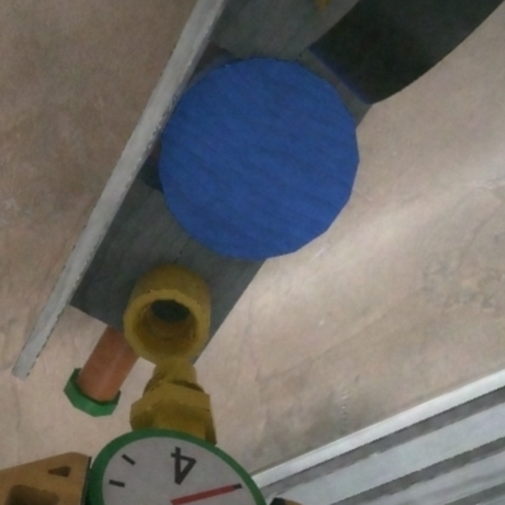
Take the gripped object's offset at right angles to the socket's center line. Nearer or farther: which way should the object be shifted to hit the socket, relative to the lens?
Nearer

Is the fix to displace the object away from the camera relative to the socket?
No

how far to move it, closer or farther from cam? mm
closer, 10 mm

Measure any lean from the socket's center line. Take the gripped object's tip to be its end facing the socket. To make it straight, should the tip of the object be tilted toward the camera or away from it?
The tip should be tilted 6° away from the camera.

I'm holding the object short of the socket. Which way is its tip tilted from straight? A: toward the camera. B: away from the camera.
A

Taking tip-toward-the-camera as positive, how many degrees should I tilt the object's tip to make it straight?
-6 degrees

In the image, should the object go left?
Yes

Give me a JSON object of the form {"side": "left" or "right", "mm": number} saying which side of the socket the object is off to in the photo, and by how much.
{"side": "right", "mm": 6}

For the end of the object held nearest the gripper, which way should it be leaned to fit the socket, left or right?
left

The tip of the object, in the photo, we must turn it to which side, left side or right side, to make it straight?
right
